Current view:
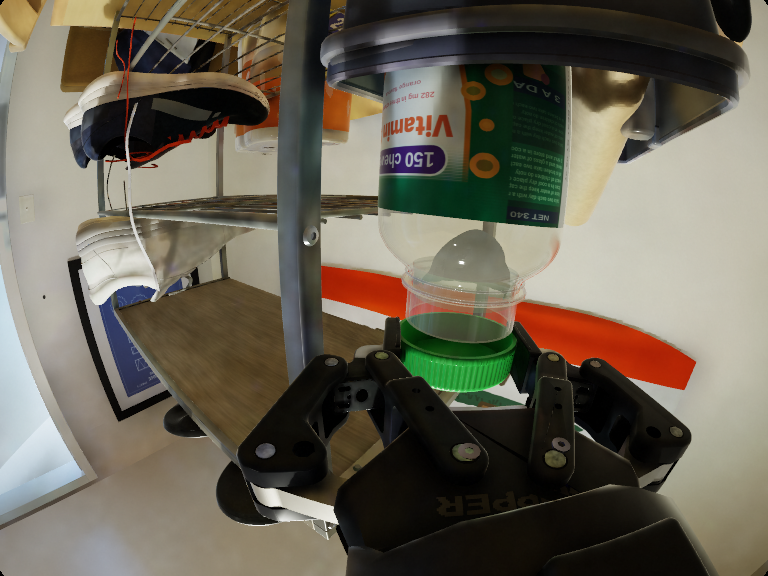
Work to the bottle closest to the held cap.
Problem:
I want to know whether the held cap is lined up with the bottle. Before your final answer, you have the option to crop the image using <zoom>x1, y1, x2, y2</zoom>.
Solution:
<zoom>350, 240, 540, 430</zoom>
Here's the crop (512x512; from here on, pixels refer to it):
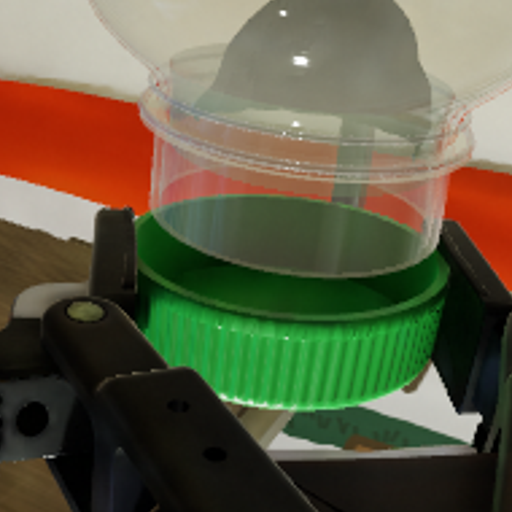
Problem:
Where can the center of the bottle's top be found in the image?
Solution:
(294, 213)
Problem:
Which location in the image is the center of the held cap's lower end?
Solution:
(287, 246)
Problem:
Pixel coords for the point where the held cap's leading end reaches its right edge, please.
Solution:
(450, 263)
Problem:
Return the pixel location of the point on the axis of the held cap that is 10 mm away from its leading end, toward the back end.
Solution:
(281, 297)
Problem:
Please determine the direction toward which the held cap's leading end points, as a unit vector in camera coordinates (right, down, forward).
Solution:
[0.03, -0.97, -0.25]
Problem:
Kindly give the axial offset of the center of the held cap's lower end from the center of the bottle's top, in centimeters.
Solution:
0.81
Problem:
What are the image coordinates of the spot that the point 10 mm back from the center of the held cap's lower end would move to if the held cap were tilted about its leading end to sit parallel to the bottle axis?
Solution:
(280, 295)
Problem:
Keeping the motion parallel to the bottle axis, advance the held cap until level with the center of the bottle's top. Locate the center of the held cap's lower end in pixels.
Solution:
(292, 204)
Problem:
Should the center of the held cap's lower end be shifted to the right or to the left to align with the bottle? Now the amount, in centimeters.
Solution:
0.05 cm right
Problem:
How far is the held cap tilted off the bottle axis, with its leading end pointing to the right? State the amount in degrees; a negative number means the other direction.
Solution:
-1
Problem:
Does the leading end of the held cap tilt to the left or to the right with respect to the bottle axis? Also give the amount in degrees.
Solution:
1° left
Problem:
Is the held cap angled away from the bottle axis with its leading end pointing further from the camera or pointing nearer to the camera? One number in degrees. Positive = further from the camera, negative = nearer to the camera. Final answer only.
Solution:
3
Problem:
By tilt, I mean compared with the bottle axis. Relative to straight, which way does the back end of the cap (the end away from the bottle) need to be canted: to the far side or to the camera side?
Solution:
Far side
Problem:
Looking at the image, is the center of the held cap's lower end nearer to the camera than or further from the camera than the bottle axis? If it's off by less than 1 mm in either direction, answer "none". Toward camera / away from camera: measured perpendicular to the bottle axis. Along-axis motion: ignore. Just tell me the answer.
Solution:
Further
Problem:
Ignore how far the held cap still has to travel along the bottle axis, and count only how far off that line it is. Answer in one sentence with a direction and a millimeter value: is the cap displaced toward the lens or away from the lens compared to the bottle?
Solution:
It is displaced 3.7 mm away from the lens.
